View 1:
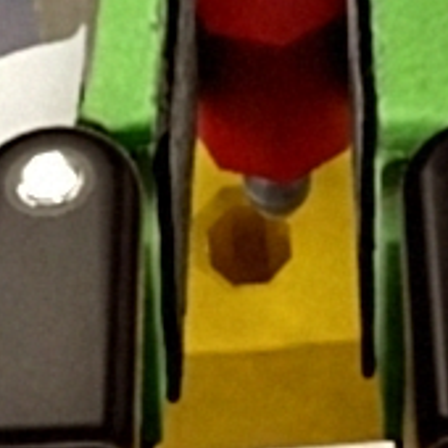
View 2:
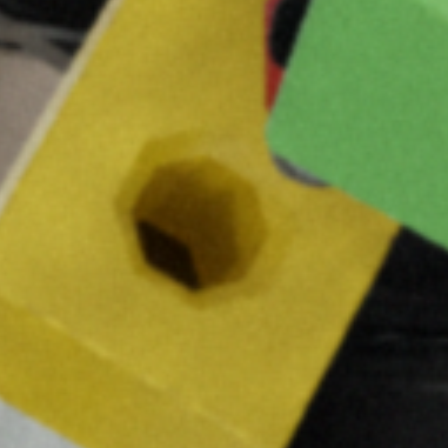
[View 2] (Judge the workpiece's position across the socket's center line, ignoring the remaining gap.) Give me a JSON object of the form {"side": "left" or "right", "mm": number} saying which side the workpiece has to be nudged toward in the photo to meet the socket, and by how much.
{"side": "left", "mm": 3.6}

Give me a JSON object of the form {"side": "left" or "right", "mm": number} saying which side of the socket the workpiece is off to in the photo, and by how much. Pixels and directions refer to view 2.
{"side": "right", "mm": 3.6}

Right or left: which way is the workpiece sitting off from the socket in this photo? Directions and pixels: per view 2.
right

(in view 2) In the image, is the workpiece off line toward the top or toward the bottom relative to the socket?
Toward the top

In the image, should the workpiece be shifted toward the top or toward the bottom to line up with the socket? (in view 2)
Toward the bottom
